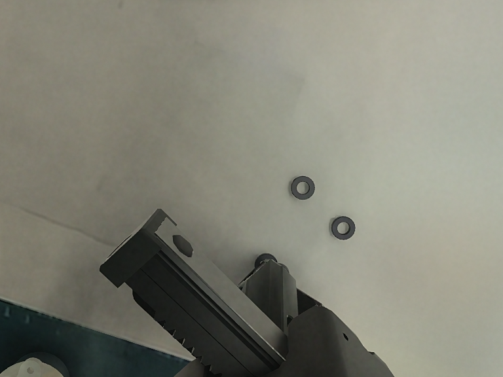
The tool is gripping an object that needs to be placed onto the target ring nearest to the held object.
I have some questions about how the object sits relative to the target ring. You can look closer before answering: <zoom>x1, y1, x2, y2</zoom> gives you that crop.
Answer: <zoom>230, 230, 330, 330</zoom>
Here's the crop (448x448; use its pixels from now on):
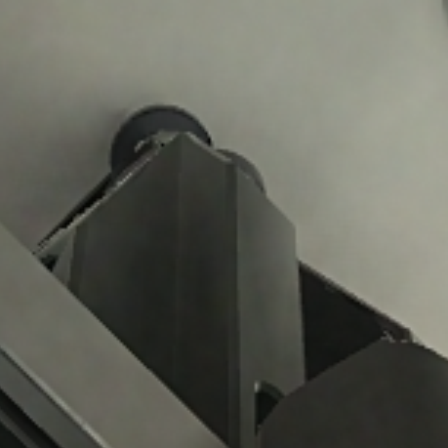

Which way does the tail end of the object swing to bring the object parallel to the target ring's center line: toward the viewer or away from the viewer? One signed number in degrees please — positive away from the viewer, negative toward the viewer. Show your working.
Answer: Leading end at [213, 194]
10 mm back along its center line: [212, 252]
If it were straight, that would be at [222, 227]
The difference has a component of 22.9 px away from the viewer
At about 11.56 px/mm, that's 22.9 / 11.56 = 2.0 mm
Its tail end leans asin(2.0 / 10) = 12° that way, so its leading end points toward the viewer
Answer: -12

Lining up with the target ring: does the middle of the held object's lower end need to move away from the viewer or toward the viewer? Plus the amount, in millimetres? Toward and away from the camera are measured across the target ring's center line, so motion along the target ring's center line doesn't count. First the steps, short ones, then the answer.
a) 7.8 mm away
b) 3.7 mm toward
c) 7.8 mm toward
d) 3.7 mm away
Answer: Leading end at [213, 194], target ring at [162, 160]
Gap along the axis ≈ 1.2 mm
Pushed straight on, it lands at [212, 190]
Its miss has a component of 40.2 px away from the viewer
Scale that way ≈ 10.88 px/mm
Offset = 40.2 / 10.88 = 3.7 mm
Answer: b

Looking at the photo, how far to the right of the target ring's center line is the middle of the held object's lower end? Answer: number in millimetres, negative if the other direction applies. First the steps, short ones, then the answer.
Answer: Leading end at [213, 194], target ring at [162, 160]
Gap along the axis ≈ 1.2 mm
Pushed straight on, it lands at [212, 190]
Its miss has a component of 42.8 px to the right
Scale that way ≈ 11.11 px/mm
Offset = 42.8 / 11.11 = 3.9 mm
Answer: 3.9
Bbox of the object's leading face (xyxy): [160, 146, 267, 241]
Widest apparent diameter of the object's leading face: 106 px
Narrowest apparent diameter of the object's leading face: 94 px
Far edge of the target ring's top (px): [173, 211]
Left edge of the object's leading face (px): [161, 202]
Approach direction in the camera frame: [-0.01, -0.09, 1.00]
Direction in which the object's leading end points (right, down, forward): [0.07, -0.30, 0.95]
